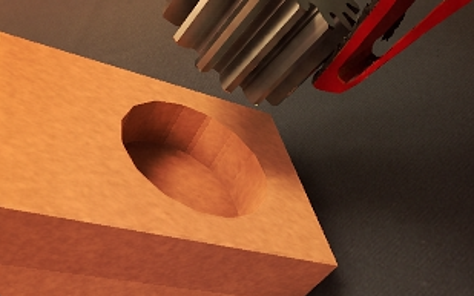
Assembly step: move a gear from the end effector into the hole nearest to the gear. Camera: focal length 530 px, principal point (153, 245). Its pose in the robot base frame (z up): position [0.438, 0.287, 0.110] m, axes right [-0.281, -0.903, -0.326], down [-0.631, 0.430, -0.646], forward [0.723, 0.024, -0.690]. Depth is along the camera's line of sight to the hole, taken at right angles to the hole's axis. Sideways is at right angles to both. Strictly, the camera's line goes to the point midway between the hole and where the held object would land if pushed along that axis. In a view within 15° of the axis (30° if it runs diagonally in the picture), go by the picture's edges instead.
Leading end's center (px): (228, 43)
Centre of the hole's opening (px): (196, 155)
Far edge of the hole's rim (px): (216, 120)
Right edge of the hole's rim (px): (266, 197)
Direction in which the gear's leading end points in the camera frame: [-0.53, 0.48, 0.71]
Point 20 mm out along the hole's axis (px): (235, 94)
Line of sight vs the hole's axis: 58°
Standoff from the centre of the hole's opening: 22 mm
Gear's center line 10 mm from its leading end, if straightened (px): (248, 8)
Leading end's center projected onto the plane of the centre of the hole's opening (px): (190, 108)

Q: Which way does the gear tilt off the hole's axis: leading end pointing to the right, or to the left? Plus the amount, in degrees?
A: Left, 10°

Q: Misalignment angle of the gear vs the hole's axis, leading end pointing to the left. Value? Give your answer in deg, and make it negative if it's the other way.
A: 10

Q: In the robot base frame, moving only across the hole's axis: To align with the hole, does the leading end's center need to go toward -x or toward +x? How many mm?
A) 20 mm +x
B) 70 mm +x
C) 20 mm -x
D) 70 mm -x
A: C

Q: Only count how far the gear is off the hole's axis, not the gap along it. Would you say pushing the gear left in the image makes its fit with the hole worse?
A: Yes

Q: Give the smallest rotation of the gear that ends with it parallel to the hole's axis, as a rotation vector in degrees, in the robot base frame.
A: [-6, 7, 4]

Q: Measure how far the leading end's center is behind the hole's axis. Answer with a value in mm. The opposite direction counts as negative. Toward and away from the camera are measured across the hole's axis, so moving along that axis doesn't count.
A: 20

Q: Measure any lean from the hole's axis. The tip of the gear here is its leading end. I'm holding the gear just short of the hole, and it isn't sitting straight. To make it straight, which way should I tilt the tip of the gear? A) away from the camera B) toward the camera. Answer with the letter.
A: B

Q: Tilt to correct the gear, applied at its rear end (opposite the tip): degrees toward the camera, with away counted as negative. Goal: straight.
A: -3°

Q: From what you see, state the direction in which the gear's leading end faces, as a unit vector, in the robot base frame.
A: [0.36, 0.70, -0.62]
